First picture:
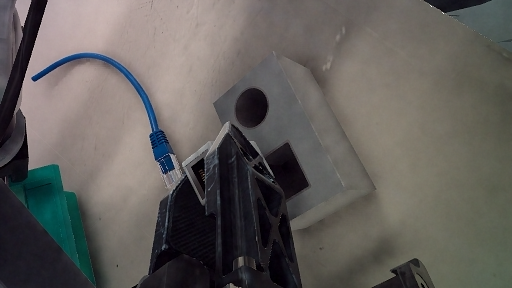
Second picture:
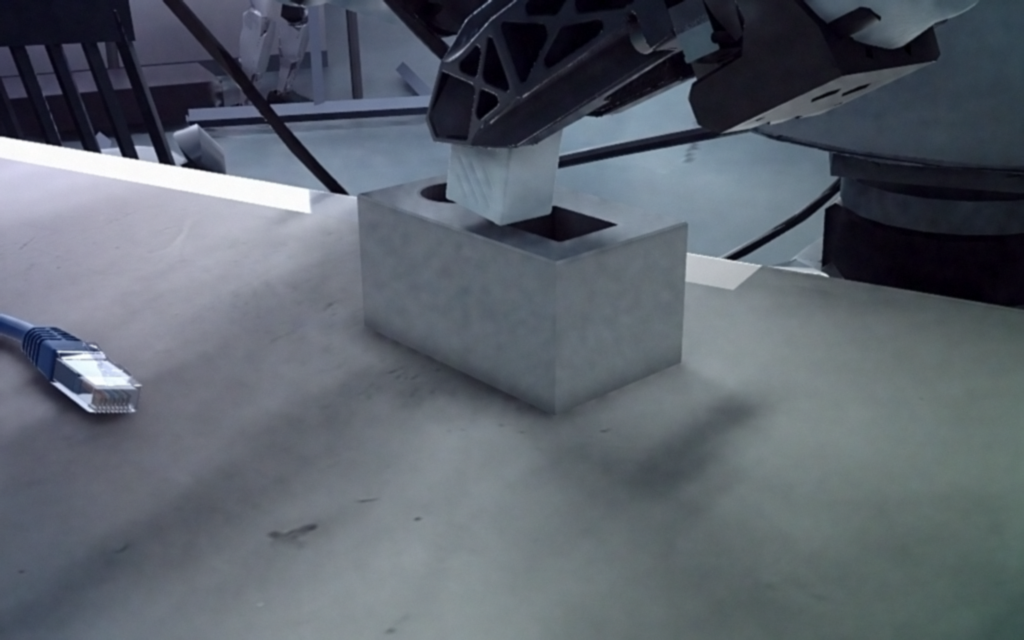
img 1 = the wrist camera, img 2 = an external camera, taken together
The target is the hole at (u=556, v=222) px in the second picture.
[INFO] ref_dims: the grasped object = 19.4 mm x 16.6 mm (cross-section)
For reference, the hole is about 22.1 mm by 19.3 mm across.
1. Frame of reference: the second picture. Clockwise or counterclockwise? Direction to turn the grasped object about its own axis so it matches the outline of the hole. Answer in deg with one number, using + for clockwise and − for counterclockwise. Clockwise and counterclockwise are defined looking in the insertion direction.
1

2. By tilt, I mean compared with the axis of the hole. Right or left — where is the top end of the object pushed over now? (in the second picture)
It is pushed over to the right.

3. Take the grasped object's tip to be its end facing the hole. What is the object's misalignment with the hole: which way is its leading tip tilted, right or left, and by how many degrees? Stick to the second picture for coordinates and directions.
Left, 7 degrees

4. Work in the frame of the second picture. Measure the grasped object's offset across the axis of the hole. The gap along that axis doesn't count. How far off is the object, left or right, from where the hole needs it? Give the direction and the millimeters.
14 mm left

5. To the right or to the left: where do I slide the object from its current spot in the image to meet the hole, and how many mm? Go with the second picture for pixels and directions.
To the right, 14 mm

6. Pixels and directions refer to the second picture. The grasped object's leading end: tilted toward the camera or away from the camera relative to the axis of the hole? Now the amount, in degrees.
4° away

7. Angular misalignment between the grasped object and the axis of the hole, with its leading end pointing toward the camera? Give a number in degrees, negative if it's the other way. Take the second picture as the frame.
-4

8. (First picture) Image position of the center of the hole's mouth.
[281, 173]

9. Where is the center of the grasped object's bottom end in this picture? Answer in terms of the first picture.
[251, 168]

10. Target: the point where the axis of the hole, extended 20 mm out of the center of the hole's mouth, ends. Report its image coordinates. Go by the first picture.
[255, 172]

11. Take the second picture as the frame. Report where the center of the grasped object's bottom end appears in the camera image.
[498, 206]

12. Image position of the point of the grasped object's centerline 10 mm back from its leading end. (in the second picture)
[503, 165]

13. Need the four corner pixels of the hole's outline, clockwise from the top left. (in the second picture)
[494, 221], [553, 205], [619, 224], [559, 242]

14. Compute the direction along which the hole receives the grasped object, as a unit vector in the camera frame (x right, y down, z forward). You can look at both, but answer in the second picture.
[0.01, 0.93, 0.37]

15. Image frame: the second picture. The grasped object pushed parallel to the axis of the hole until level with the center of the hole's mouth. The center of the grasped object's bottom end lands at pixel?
[498, 224]

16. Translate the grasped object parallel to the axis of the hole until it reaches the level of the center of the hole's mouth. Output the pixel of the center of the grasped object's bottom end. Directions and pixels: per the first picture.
[257, 168]

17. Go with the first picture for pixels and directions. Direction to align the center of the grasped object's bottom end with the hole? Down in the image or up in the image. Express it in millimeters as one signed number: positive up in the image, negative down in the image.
-2

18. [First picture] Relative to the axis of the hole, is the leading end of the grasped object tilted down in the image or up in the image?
up

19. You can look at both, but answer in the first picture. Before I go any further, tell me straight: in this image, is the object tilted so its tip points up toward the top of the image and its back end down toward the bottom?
Yes
